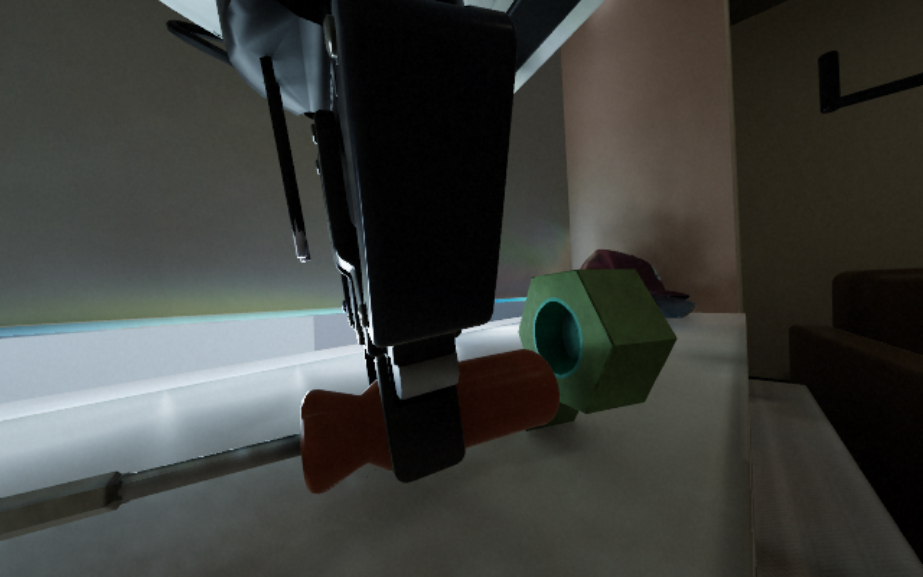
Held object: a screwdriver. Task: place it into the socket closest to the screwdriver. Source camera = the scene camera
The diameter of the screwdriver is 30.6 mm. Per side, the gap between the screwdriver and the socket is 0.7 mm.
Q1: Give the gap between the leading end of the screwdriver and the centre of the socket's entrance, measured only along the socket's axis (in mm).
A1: 11.6

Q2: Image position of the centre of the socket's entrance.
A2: (554, 337)

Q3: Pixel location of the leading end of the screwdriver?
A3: (540, 383)

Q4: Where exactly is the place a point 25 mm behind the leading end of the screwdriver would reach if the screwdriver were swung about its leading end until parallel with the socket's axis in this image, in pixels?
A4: (485, 392)

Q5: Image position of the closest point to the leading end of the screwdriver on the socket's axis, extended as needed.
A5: (532, 339)

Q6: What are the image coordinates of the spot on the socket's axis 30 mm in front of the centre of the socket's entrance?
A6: (493, 343)

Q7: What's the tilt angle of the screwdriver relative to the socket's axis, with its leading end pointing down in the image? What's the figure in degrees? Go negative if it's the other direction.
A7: -4

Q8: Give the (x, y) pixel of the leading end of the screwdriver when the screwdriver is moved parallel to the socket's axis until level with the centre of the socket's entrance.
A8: (563, 380)

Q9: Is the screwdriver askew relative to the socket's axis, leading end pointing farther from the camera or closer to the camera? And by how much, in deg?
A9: 1 degree farther

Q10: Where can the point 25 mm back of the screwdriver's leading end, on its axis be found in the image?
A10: (486, 397)

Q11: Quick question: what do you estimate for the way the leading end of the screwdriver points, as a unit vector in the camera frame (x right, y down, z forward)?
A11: [0.92, -0.09, 0.38]

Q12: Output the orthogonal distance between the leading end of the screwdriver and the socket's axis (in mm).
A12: 18.3
